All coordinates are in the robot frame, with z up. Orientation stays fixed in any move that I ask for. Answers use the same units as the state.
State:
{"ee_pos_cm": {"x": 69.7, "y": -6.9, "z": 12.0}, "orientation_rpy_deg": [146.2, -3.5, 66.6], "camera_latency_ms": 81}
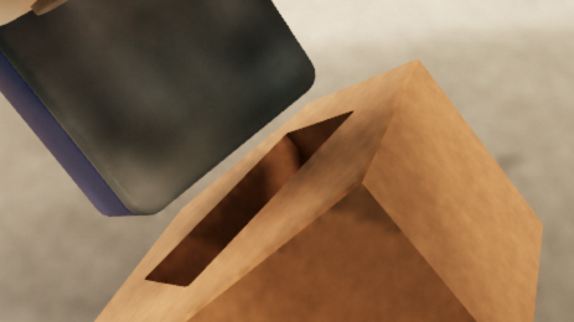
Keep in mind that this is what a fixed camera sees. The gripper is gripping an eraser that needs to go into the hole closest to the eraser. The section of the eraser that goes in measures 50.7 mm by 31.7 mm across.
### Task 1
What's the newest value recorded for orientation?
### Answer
[146.2, -3.5, 66.6]
